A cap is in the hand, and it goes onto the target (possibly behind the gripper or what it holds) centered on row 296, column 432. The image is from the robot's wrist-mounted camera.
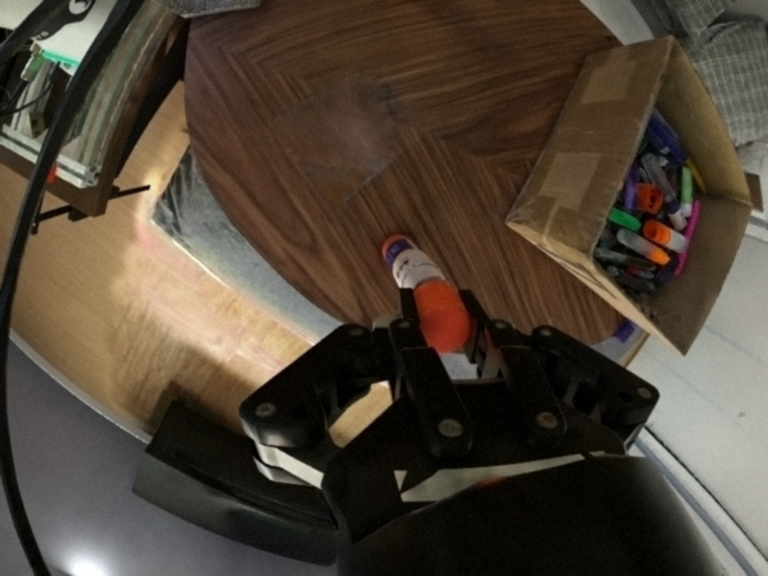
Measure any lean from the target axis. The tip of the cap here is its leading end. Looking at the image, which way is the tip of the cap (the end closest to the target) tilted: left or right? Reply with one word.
right

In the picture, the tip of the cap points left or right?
right

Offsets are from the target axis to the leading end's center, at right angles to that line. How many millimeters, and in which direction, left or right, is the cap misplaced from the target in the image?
2 mm, left

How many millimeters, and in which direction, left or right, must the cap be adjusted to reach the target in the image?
2 mm, right

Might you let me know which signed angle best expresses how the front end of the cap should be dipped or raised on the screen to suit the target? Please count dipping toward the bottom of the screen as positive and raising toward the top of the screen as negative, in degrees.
+3.4°
